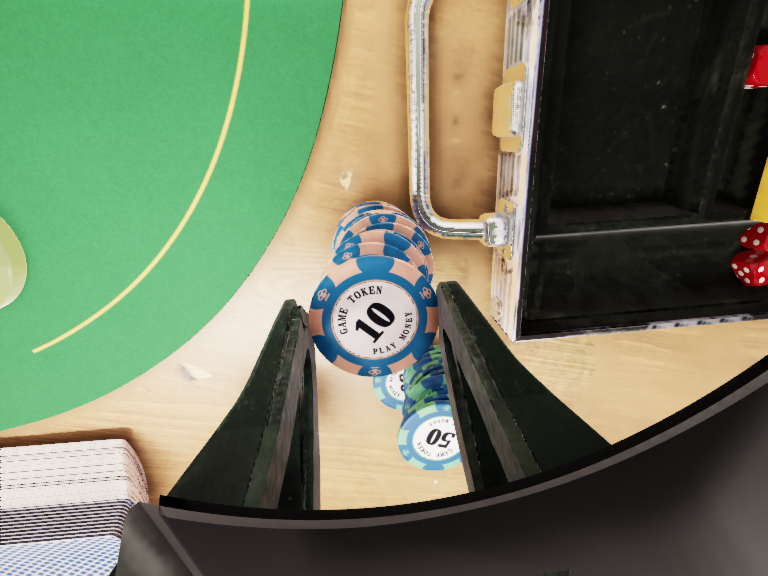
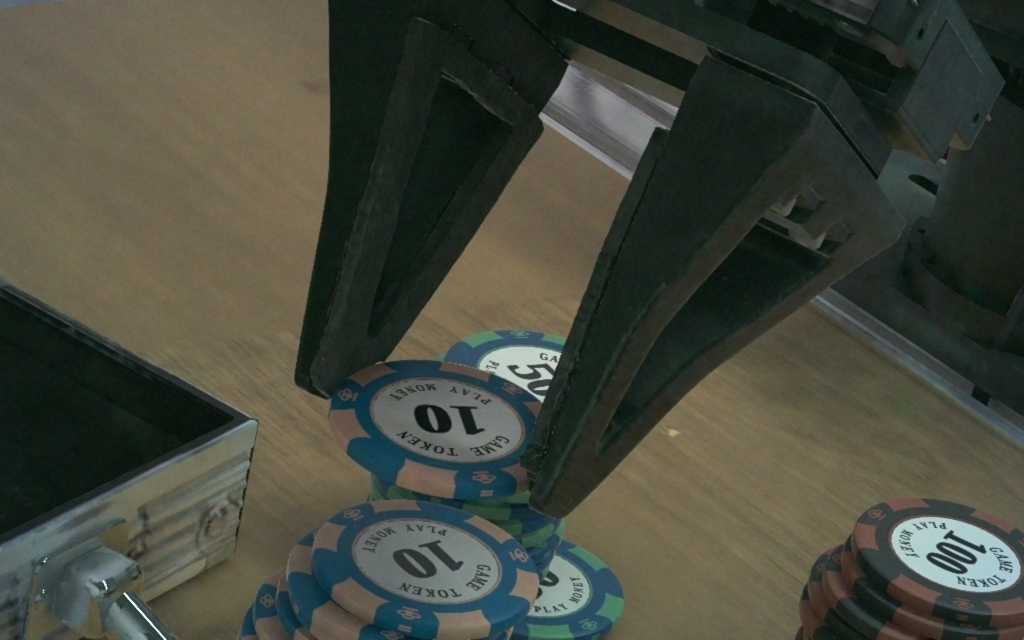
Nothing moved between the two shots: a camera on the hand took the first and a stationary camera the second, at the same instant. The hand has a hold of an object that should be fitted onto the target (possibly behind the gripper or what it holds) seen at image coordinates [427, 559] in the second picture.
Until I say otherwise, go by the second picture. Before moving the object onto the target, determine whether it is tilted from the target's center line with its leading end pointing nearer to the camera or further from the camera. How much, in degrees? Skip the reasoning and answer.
further, 1°

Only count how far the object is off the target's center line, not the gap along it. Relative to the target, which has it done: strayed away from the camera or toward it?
toward

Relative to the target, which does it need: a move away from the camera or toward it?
away

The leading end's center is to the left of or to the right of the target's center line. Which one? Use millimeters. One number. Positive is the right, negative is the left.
-1.7

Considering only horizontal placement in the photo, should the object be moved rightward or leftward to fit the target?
It should be moved rightward.
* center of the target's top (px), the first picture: (371, 295)
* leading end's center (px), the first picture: (374, 316)
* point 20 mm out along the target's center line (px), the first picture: (374, 318)
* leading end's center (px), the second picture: (444, 435)
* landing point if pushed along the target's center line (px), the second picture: (415, 568)
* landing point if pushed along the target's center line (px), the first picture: (370, 285)

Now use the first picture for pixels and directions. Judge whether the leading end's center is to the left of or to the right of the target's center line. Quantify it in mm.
0.0 mm

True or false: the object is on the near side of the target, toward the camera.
True

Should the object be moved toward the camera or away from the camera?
away from the camera
